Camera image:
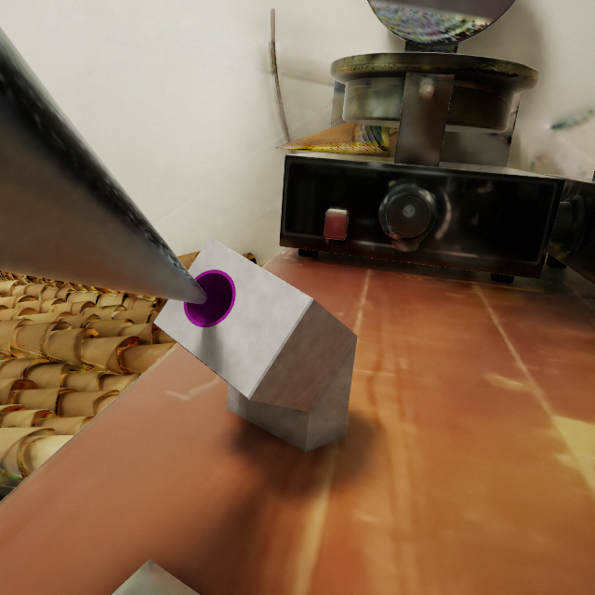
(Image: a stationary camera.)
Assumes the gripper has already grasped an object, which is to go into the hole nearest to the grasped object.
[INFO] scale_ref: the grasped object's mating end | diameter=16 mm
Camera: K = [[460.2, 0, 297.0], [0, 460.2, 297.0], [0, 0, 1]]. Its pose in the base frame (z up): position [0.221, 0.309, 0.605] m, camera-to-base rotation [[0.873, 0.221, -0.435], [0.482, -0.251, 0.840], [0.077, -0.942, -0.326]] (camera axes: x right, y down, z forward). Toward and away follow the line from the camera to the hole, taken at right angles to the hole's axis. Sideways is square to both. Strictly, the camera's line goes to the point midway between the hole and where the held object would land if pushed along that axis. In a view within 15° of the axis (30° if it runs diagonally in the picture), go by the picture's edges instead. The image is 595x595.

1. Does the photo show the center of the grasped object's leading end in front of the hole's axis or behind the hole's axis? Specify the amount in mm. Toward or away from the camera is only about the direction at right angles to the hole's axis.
in front, 1.6 mm

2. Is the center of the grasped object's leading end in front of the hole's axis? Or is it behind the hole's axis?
in front

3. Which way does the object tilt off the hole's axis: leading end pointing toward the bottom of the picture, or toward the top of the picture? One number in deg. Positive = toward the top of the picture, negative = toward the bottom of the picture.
-2

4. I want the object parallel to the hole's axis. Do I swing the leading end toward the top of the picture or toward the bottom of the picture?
up

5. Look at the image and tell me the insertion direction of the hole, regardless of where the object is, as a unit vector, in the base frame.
[0.00, 0.85, -0.53]

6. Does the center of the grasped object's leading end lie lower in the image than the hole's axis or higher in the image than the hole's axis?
lower

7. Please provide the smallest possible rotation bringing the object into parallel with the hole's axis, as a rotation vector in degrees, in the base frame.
[2, 0, -1]

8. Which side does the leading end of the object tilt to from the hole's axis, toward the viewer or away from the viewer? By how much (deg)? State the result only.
0 degrees

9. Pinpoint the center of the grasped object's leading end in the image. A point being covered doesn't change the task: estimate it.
(204,300)

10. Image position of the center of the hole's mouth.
(209,298)

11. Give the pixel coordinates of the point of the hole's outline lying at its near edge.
(228,308)

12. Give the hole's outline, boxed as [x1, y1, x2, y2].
[186, 273, 232, 323]

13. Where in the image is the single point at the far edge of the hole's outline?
(190,288)

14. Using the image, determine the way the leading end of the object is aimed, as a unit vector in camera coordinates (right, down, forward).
[0.35, 0.32, 0.88]

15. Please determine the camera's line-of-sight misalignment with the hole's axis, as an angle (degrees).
37 degrees

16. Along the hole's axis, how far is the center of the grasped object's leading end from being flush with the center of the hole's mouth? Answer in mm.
3.7 mm

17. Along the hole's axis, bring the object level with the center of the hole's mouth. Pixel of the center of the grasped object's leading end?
(210,303)
